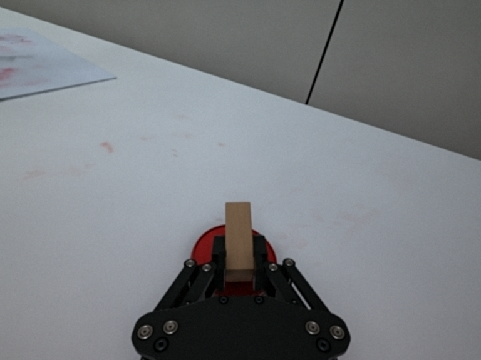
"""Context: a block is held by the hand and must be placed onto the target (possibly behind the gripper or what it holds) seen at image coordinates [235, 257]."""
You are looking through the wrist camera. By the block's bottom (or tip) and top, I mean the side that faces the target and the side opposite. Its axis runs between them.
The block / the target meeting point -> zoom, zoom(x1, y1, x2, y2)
zoom(160, 180, 310, 330)
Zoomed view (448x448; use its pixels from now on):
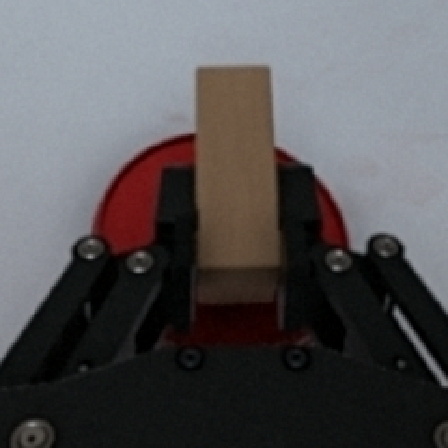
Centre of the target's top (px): (225, 230)
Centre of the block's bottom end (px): (232, 206)
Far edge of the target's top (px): (251, 136)
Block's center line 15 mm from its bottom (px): (234, 183)
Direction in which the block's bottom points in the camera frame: [-0.03, 0.55, 0.83]
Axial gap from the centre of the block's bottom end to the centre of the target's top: 9.2 mm
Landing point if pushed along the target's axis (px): (226, 228)
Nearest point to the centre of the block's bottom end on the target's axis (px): (231, 208)

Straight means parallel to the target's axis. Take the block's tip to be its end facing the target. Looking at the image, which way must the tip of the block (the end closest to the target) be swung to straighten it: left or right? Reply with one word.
left

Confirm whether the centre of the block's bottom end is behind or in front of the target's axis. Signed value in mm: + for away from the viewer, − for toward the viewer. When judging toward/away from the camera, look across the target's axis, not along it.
0.7

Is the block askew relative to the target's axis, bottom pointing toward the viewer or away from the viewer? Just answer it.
Away

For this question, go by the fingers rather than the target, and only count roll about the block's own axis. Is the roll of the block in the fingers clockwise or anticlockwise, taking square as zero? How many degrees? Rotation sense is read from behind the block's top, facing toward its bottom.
1 degree anticlockwise
